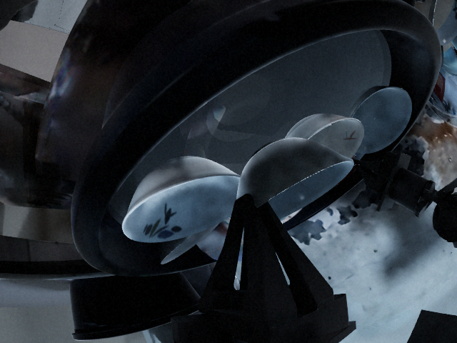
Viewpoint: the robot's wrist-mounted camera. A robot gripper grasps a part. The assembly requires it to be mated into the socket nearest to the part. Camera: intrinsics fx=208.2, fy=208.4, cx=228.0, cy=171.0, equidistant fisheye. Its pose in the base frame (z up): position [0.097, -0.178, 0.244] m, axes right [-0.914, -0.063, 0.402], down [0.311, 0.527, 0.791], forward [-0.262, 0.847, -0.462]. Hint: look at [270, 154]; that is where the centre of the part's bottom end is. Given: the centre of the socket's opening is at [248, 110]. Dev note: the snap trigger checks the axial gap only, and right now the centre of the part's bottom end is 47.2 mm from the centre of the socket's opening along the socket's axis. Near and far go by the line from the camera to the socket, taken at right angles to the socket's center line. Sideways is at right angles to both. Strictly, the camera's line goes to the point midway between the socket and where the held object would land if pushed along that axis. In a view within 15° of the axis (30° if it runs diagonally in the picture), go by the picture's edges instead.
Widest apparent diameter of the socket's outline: 87 px
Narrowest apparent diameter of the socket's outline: 56 px
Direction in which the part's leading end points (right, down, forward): [-0.38, -0.82, 0.43]
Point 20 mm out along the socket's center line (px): [259, 124]
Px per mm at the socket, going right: 1.0
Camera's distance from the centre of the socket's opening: 20.3 cm
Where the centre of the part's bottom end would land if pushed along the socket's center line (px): [246, 118]
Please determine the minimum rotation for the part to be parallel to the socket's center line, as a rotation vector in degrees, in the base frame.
[3, -1, 0]
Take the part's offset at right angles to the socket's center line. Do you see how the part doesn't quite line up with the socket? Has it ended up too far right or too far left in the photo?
It's ended up too far left.
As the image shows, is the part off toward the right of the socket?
No
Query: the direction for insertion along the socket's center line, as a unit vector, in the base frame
[0.00, 0.00, -1.00]
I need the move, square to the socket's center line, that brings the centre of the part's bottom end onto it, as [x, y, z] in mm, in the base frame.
[-1.0, -10.3, 0.0]
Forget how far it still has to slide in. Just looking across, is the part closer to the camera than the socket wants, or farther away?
farther away
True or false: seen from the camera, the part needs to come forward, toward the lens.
True
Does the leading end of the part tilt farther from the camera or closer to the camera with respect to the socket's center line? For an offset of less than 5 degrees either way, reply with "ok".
ok
